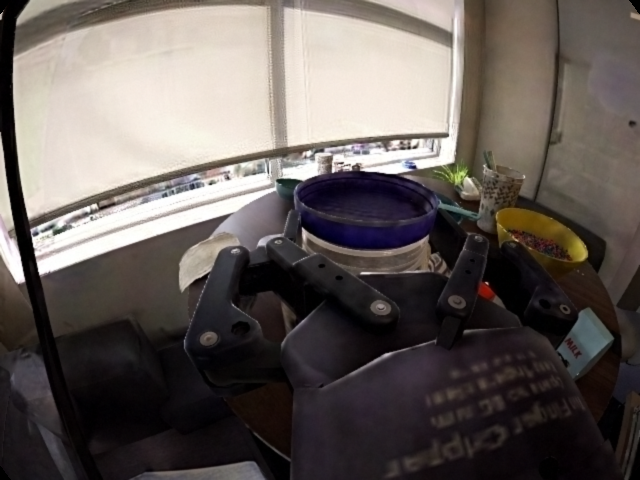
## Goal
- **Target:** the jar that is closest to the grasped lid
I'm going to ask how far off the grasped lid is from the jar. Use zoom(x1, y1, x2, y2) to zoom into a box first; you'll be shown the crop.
zoom(230, 70, 500, 340)
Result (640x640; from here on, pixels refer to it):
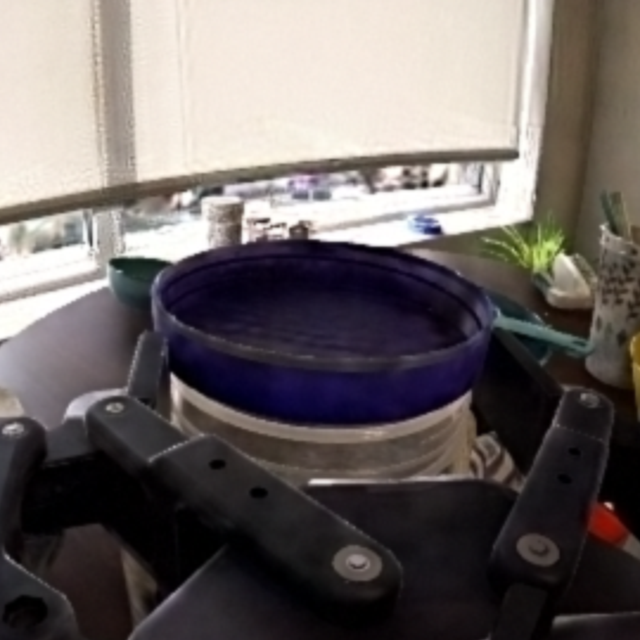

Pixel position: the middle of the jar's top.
(319, 346)

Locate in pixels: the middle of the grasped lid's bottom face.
(320, 340)

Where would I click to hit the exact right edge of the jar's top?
(472, 359)

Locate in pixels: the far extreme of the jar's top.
(323, 290)

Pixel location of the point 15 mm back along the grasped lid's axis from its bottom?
(323, 289)

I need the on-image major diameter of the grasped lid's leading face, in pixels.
325 px

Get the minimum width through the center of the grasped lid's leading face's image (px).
140 px

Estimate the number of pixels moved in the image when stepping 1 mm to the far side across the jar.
1.5

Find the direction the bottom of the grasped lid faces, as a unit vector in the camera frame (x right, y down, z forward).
[0.01, 0.86, 0.50]

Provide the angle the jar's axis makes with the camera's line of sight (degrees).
64 deg

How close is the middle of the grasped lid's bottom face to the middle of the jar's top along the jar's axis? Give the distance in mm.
4.3 mm

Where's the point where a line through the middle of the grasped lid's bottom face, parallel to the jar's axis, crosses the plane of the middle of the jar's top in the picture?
(319, 354)

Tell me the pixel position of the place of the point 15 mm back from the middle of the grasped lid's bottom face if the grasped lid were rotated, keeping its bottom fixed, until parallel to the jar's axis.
(323, 290)

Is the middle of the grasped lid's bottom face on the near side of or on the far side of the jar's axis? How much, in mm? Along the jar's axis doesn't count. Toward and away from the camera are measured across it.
near side, 5.3 mm

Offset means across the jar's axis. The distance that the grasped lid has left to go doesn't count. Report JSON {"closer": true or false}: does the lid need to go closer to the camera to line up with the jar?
{"closer": false}

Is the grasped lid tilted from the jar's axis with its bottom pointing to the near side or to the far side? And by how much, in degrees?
near side, 1 deg
